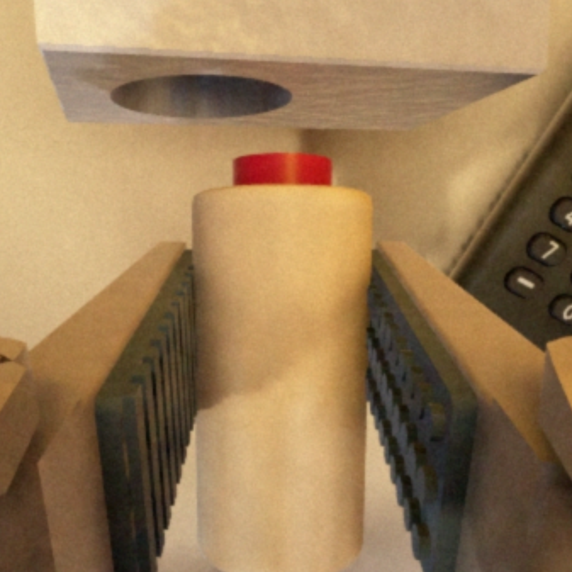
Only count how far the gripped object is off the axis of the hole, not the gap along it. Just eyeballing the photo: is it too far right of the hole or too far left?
It's too far right.
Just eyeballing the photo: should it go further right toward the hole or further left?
It should go further left.
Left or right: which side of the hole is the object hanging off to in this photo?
right
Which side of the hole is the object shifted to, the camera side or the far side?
The camera side, 7.7 mm.
